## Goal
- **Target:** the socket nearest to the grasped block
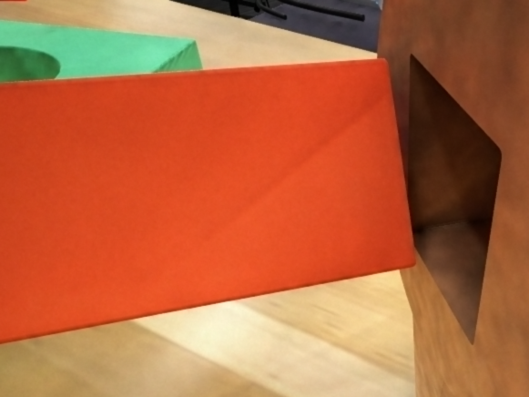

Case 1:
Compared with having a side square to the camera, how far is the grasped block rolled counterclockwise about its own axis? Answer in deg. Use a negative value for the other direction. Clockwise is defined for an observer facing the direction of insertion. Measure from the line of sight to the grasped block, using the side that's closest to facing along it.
1.5

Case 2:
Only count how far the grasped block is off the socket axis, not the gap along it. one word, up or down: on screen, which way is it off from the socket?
up

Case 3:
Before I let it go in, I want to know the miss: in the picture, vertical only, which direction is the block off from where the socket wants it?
Up

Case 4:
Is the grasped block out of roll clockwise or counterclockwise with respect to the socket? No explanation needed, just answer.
counterclockwise

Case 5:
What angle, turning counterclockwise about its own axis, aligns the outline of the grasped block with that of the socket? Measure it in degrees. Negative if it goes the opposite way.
-31.0

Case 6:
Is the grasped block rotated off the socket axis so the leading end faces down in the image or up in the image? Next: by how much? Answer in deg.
down, 0.3°

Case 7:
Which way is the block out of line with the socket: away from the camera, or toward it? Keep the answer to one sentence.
It is out of line away from the camera.

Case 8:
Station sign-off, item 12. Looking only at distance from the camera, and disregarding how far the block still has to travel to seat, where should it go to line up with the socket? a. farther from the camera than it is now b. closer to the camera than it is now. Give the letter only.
b
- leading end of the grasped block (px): (381, 173)
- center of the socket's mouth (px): (442, 202)
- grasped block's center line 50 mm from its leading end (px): (125, 205)
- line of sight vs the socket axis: 70.0°
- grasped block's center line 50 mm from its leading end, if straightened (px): (125, 207)
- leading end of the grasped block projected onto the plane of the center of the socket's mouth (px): (406, 169)
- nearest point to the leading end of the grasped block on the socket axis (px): (413, 207)
